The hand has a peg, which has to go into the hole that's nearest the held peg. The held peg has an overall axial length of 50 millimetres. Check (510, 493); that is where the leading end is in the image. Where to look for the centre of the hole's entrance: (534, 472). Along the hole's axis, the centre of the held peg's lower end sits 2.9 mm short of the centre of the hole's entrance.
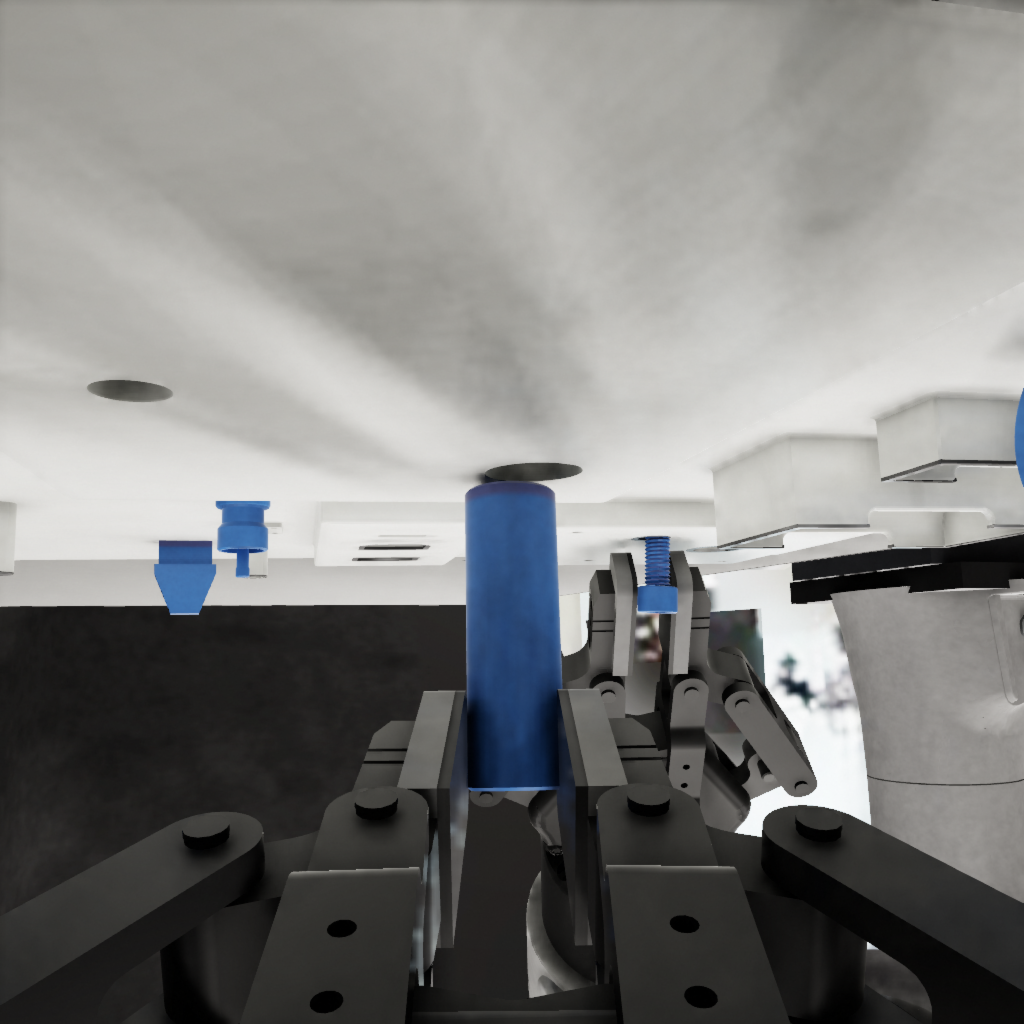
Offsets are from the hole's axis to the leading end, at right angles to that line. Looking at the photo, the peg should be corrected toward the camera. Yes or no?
Yes
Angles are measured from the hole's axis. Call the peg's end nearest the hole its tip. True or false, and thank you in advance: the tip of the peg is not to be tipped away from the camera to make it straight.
True
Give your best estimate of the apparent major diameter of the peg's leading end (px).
90 px
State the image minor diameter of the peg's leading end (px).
25 px
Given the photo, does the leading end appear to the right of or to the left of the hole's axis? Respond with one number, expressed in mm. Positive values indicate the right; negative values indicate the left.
-4.3
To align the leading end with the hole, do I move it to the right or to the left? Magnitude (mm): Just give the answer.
right, 4.3 mm
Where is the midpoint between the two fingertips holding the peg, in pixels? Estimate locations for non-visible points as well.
(512, 764)
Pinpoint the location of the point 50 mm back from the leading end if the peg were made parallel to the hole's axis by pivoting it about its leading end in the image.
(519, 785)
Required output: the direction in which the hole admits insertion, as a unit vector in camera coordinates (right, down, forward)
[-0.03, -0.99, 0.15]
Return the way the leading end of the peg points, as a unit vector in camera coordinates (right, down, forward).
[-0.02, -0.97, 0.26]
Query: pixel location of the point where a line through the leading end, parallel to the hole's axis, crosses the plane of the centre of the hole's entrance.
(509, 477)
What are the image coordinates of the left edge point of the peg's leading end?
(464, 494)
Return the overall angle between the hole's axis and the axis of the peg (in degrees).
6°
